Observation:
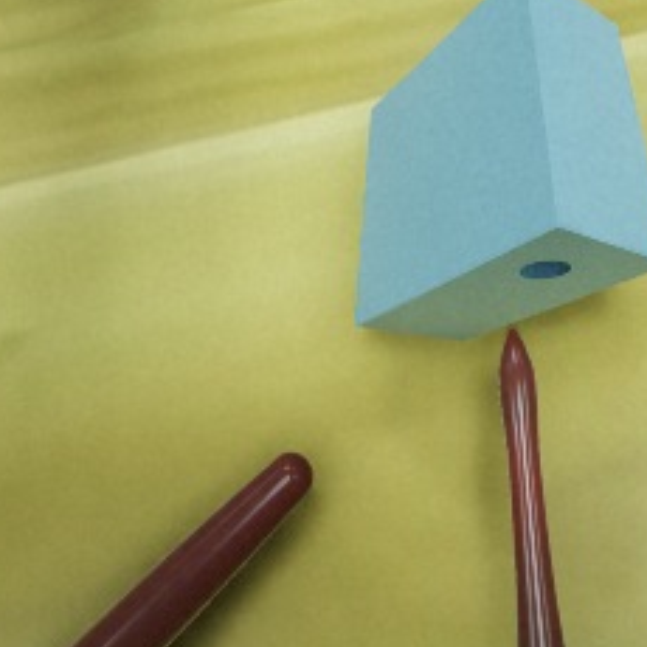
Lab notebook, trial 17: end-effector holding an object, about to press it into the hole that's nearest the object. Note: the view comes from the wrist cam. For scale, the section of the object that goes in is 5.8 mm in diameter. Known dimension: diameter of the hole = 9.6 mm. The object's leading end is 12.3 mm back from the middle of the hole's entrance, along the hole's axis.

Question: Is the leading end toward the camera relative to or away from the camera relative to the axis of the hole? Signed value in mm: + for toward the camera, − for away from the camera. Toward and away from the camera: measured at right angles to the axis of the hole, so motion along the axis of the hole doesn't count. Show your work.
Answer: Leading end at [512, 327], hole at [545, 270]
Gap along the axis ≈ 12.3 mm
Pushed straight in, it lands at [506, 254]
Its miss has a component of 19.4 px toward the camera
Scale that way ≈ 2.02 px/mm
Offset = 19.4 / 2.02 = 9.6 mm
=> 9.6

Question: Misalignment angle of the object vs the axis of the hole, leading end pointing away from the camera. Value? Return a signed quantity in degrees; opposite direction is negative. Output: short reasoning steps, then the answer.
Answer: If it were straight, the object would be seen about 76° from end-on
It's seen about 77° from end-on
Its back end leans 77 - 76 = 1° away from the camera, so its leading end points toward the camera
=> -1

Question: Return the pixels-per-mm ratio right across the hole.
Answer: 5.4
